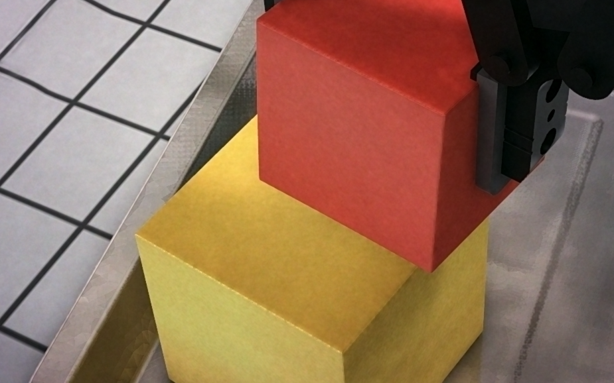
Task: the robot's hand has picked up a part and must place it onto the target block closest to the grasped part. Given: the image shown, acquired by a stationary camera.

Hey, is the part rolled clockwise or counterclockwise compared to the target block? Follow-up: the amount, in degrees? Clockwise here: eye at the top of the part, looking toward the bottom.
clockwise, 1°
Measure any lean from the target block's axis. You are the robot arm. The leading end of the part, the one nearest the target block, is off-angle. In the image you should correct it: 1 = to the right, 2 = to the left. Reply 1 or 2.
1
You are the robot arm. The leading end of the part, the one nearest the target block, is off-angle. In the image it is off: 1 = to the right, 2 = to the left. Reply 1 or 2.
2
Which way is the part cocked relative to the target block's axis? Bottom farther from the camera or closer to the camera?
closer
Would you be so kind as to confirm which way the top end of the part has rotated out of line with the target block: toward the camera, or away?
Away
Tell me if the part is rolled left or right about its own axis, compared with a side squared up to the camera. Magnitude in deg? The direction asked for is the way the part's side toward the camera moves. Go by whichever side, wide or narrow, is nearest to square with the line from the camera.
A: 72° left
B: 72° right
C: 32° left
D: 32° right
C
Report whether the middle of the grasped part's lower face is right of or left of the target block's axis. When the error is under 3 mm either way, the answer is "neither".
right
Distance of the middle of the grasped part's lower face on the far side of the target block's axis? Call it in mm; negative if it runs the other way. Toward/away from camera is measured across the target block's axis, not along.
-18
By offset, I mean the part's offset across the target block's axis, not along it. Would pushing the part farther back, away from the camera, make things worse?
No
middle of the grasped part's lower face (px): [402, 169]
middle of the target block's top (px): [313, 206]
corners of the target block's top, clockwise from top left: [132, 233], [288, 81], [493, 179], [342, 355]
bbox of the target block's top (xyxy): [132, 81, 493, 355]
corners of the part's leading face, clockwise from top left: [256, 179], [377, 78], [545, 159], [431, 275]
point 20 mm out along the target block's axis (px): [308, 155]
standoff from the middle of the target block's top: 32 mm
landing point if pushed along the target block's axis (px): [403, 253]
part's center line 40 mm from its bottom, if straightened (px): [400, 48]
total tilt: 6°
